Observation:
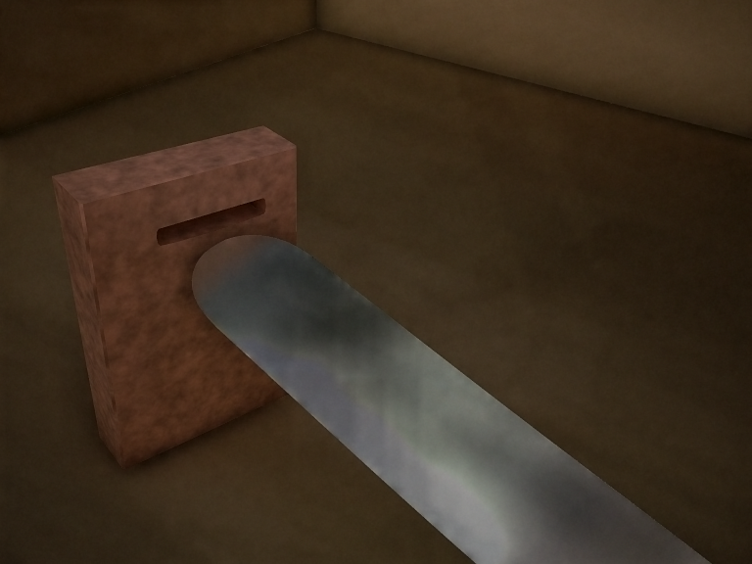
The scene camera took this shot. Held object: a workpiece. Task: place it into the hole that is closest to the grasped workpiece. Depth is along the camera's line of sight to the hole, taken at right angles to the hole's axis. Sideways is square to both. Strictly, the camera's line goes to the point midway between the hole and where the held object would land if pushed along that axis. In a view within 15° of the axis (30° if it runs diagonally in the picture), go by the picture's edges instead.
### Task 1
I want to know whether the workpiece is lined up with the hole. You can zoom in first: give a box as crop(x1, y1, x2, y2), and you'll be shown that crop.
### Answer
crop(30, 114, 480, 564)
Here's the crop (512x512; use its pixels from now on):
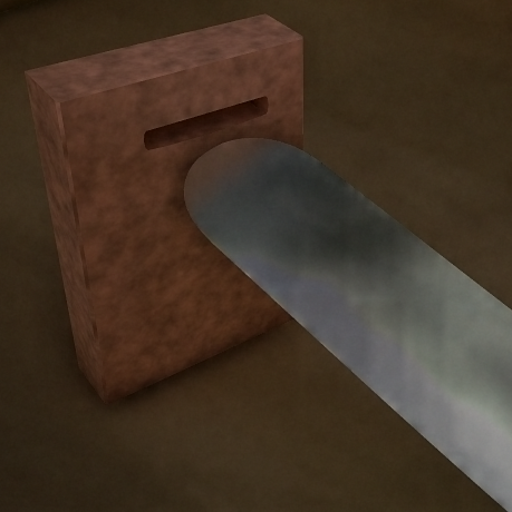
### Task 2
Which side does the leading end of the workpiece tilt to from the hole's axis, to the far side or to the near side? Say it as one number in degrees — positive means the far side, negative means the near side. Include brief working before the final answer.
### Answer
If it were straight, the workpiece would be seen about 40° from end-on
It's seen about 50° from end-on
Its tail end leans 50 - 40 = 10° to the far side, so its leading end points to the near side
Answer: -10
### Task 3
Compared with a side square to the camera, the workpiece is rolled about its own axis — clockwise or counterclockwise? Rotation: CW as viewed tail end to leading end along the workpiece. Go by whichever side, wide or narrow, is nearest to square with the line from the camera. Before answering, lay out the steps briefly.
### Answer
Across its leading end, its midline runs from (185, 166) to (231, 137)
Square to the camera, that would run from (189, 173) to (227, 130)
So it's rolled about 24° clockwise
Answer: clockwise
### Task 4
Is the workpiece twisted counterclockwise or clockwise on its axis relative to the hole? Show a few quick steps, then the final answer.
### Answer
Across its leading end, its midline runs from (185, 166) to (231, 137)
Matched to the hole, that would run from (184, 161) to (231, 142)
So it's rolled about 14° counterclockwise
Answer: counterclockwise
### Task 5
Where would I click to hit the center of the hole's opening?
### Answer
(208, 123)
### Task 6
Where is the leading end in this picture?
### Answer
(208, 151)
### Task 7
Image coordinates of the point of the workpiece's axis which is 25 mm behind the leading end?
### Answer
(284, 215)
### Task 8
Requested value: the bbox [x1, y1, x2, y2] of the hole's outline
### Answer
[143, 96, 268, 150]
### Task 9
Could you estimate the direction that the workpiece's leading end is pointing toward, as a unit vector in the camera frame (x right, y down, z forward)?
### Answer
[-0.70, -0.52, 0.49]
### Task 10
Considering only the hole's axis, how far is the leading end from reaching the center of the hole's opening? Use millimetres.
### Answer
3.2 mm
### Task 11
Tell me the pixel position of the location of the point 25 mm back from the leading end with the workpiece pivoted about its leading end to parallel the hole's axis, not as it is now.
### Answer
(274, 206)
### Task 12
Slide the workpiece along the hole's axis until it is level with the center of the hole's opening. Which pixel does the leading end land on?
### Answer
(201, 145)
